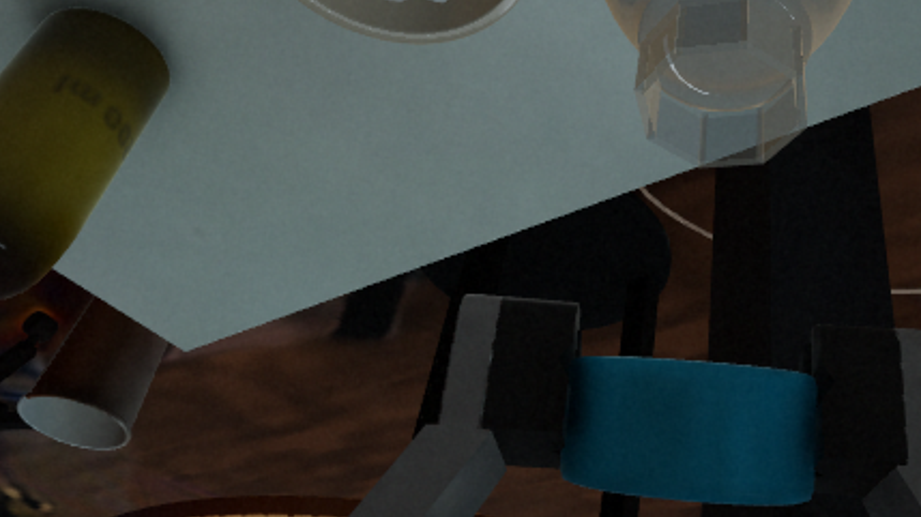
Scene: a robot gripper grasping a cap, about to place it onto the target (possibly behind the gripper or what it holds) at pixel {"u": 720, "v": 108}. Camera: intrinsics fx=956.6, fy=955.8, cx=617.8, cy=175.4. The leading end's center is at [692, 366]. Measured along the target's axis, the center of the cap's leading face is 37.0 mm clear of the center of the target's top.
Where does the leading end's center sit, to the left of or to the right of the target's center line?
left

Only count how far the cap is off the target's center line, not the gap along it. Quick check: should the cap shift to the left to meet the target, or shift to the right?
It should shift to the right.

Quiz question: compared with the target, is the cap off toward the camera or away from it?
Away from it

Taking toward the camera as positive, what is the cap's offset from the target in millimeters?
-10 mm

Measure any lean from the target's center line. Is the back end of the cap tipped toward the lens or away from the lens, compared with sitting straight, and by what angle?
Away from the lens, 29°

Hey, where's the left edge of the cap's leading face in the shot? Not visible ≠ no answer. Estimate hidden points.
[570, 357]

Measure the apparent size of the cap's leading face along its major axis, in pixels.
248

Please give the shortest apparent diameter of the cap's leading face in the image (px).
11

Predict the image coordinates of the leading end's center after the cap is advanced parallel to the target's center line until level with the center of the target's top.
[703, 156]

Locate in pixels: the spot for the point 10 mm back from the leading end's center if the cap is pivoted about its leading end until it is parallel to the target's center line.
[688, 438]
